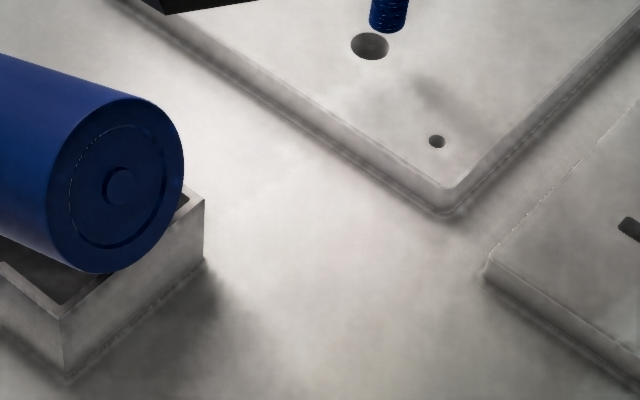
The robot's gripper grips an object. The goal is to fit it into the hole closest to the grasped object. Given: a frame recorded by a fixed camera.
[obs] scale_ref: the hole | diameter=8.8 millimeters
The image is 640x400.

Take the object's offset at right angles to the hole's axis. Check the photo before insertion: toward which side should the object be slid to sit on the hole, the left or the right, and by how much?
The left, 3 mm
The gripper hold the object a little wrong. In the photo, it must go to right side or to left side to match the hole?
Left side
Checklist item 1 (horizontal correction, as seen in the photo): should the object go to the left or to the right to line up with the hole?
Left
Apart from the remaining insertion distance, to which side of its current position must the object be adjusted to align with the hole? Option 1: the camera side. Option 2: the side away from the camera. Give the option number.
2
